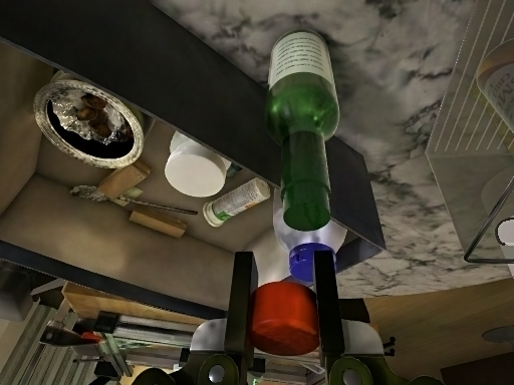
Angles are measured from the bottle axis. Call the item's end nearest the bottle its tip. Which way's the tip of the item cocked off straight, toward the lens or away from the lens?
Away
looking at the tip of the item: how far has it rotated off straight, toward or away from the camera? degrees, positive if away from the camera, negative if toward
+8°
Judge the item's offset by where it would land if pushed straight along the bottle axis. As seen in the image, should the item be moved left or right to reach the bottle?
Right
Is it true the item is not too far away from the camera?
Yes
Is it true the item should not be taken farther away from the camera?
No
